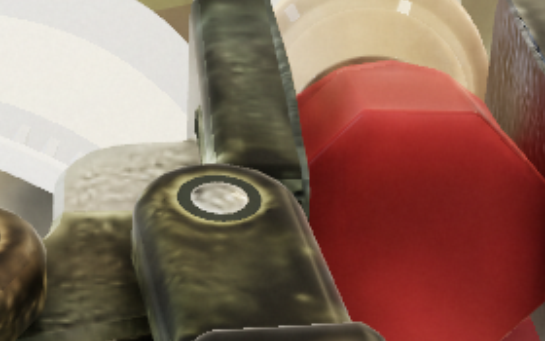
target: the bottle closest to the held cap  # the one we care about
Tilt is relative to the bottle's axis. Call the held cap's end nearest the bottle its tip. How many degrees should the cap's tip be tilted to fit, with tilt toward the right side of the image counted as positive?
8°

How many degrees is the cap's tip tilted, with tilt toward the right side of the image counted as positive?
-8°

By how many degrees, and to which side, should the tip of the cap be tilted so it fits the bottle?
8° to the right
